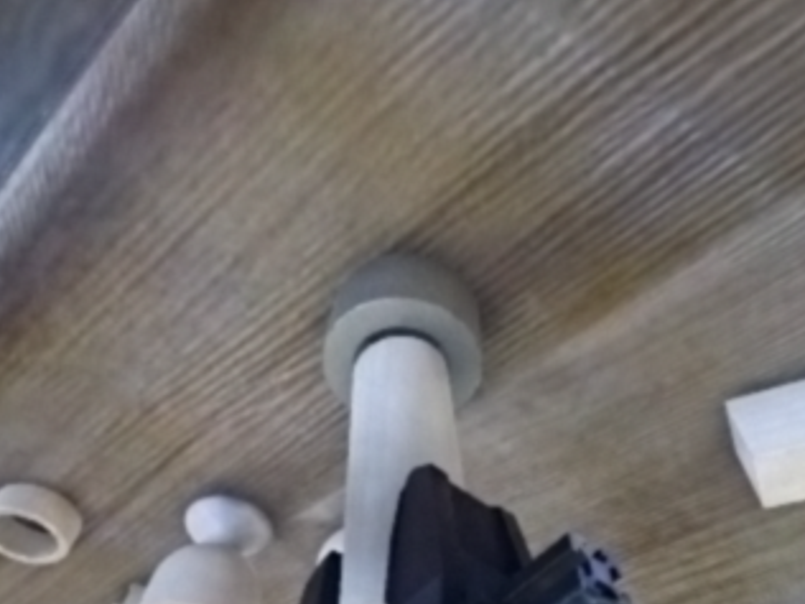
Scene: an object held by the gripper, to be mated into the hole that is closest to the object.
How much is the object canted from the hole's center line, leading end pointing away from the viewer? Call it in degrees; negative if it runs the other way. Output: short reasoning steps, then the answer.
If it were straight, the object would be seen about 39° from end-on
It's seen about 36° from end-on
Its back end leans 39 - 36 = 3° toward the viewer, so its leading end points away from the viewer
=> 3

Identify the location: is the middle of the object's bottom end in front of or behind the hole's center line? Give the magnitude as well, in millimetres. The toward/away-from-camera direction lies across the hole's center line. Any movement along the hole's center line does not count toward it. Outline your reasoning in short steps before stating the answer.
Leading end at [400, 375], hole at [401, 367]
Gap along the axis ≈ 4.1 mm
Pushed straight in, it lands at [401, 367]
Its miss has a component of 0.2 px away from the viewer
Scale that way ≈ 2.41 px/mm
Offset = 0.2 / 2.41 = 0.1 mm
=> Behind, 0.1 mm

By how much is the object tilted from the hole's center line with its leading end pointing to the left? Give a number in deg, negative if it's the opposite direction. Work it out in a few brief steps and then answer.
Leading end at [400, 375]
30 mm back along its center line: [403, 438]
If it were straight, that would be at [394, 441]
The difference has a component of 8.8 px to the right
At about 3.54 px/mm, that's 8.8 / 3.54 = 2.5 mm
Its back end leans asin(2.5 / 30) = 5° that way, so its leading end points to the left
=> 5
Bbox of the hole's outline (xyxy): [352, 326, 450, 404]
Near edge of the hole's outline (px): [405, 327]
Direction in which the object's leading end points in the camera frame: [-0.02, -0.56, 0.83]
